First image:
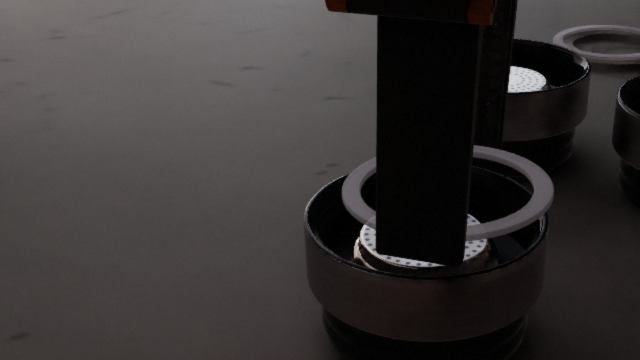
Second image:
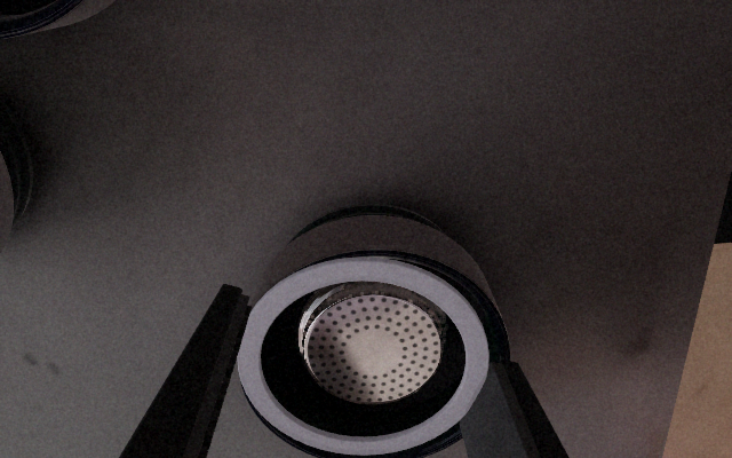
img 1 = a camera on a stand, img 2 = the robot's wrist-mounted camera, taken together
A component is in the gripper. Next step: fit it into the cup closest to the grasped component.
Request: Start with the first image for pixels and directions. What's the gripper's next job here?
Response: Move the component 5.9 mm to the left and 3.7 mm toward the viewer. Then push it straight in.

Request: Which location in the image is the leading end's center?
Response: [445, 191]

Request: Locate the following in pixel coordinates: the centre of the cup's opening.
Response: [424, 212]

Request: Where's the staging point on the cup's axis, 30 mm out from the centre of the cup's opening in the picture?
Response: [425, 113]

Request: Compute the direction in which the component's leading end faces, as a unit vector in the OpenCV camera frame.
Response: [0.07, 0.90, 0.43]

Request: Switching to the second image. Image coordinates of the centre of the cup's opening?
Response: [374, 370]

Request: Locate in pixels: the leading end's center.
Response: [363, 363]

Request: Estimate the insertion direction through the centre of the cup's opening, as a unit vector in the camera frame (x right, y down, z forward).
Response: [-0.02, -0.44, 0.90]

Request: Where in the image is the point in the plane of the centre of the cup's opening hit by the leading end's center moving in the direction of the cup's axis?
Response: [362, 349]

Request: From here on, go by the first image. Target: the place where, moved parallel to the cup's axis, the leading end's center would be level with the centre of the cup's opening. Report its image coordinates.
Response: [445, 206]

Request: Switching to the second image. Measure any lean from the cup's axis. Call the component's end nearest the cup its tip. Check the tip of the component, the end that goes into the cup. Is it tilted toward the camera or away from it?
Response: Toward the camera

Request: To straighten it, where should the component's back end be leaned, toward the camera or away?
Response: It should be leaned toward the camera.
